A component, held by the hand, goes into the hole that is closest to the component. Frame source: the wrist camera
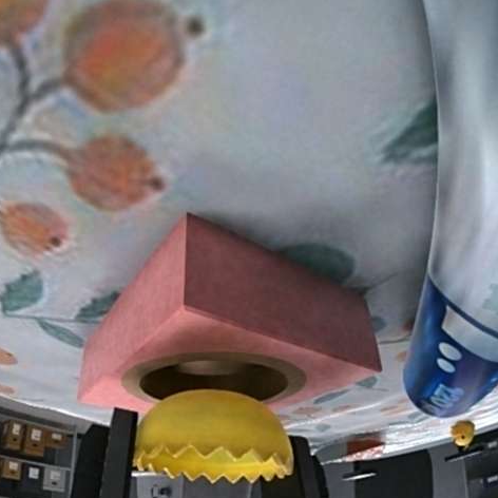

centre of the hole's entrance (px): x=213, y=388
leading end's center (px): x=214, y=403
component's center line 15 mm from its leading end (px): x=211, y=450
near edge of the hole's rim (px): x=213, y=360
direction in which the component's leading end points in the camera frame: [0.08, -0.83, 0.55]
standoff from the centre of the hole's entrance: 0.0048 m
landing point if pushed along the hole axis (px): x=214, y=388
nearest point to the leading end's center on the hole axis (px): x=214, y=403
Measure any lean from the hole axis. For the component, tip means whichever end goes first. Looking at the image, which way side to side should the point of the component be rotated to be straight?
Left
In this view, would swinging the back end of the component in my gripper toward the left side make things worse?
Yes
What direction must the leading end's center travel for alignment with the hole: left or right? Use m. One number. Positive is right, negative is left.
-0.0001
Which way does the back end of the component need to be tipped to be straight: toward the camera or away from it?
The back end needs to be tipped away from the camera.
